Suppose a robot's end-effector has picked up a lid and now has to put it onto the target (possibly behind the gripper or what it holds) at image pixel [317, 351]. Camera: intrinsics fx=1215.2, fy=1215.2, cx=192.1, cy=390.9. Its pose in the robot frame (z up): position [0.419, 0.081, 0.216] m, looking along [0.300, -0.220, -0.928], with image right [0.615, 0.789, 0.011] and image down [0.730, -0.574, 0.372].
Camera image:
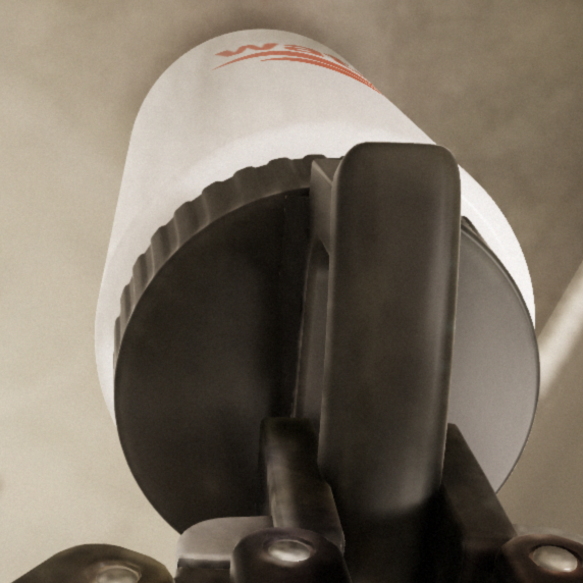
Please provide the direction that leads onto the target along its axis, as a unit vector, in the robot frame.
[0.00, 0.00, -1.00]

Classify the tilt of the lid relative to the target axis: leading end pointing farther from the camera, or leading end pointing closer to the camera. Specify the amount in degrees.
1° closer

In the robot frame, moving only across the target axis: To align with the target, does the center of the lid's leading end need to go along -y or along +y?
-y

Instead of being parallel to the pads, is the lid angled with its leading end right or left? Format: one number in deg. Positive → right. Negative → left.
-1

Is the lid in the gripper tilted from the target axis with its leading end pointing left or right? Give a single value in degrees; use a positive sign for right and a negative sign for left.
-1

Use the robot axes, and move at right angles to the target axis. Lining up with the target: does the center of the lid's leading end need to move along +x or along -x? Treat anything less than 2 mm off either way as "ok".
+x

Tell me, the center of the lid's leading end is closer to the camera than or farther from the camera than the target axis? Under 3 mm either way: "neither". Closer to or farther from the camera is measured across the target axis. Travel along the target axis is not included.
Closer

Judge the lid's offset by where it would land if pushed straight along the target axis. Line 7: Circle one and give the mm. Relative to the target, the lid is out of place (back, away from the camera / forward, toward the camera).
Forward, toward the camera, 12.6 mm

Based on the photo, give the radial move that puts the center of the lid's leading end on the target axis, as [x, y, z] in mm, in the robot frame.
[12.1, -3.4, 0.0]

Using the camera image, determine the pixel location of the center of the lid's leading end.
(311, 350)

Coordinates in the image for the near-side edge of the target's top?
(255, 149)

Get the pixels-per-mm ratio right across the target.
5.0

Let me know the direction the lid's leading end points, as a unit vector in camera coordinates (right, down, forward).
[-0.03, -0.38, 0.93]

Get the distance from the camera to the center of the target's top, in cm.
24.7 cm

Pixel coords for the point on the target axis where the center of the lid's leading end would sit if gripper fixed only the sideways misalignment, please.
(335, 411)

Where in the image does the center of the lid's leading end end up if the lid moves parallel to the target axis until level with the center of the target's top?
(295, 296)

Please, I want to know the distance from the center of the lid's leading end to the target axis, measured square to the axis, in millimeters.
12.6
